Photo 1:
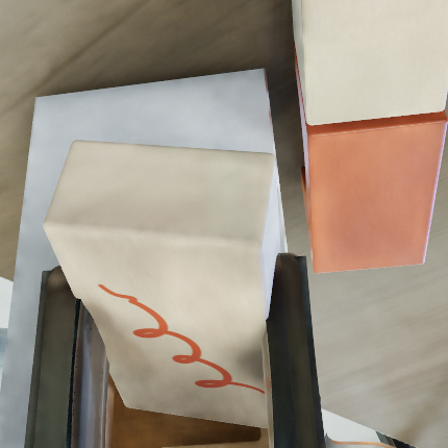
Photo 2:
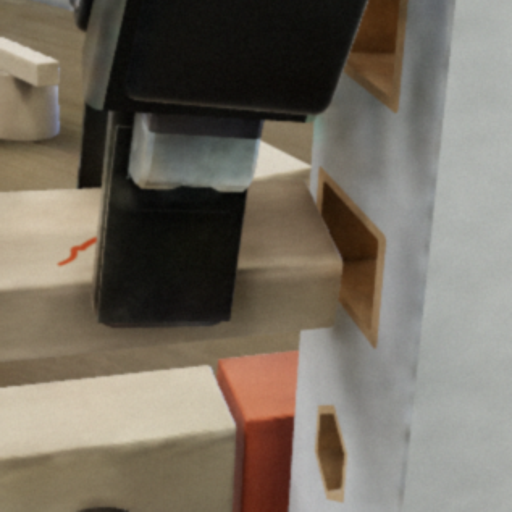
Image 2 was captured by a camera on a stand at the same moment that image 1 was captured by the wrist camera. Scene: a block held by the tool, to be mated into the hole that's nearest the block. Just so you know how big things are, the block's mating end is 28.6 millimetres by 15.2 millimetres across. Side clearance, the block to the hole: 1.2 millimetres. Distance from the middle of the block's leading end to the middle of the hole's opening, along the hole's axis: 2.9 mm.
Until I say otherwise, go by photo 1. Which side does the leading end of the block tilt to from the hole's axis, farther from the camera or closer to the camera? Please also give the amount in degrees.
0°
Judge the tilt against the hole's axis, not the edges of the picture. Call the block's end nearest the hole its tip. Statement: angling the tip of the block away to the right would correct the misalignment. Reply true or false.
true
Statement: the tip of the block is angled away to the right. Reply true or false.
false
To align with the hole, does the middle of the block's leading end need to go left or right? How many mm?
left, 6.7 mm
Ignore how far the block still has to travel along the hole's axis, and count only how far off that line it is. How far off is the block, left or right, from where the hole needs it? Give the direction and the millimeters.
6.7 mm right
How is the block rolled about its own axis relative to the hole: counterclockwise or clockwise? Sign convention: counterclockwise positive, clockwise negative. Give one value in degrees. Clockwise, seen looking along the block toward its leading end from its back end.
-12
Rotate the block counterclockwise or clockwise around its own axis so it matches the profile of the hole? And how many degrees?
counterclockwise, 12°
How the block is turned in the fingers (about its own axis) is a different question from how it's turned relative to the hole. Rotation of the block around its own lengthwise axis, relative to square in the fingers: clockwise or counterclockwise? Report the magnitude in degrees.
clockwise, 11°
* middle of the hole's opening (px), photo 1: (175, 399)
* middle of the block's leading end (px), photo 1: (206, 380)
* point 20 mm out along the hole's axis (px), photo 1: (156, 354)
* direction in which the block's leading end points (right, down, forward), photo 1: [0.15, 0.63, 0.76]
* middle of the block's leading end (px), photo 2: (319, 250)
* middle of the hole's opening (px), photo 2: (346, 252)
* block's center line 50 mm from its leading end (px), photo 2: (32, 272)
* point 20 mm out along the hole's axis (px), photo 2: (237, 260)
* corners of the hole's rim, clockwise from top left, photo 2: (323, 179), (378, 240), (370, 332), (317, 263)
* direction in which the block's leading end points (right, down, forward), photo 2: [0.90, -0.05, 0.43]
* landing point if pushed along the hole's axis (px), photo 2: (334, 249)
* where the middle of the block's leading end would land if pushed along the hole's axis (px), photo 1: (208, 386)
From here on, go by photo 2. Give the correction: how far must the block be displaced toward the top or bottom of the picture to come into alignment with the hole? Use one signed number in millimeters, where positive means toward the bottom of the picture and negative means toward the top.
+0.8 mm
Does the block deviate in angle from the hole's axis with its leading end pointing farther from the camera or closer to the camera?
closer
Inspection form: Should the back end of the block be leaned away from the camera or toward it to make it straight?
The back end should be leaned 2° toward the camera.
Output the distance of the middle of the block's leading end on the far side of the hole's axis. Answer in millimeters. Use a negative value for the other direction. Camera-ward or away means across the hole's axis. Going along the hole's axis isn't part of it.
6.7
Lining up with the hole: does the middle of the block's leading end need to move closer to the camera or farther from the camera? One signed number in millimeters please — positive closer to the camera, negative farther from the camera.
6.7
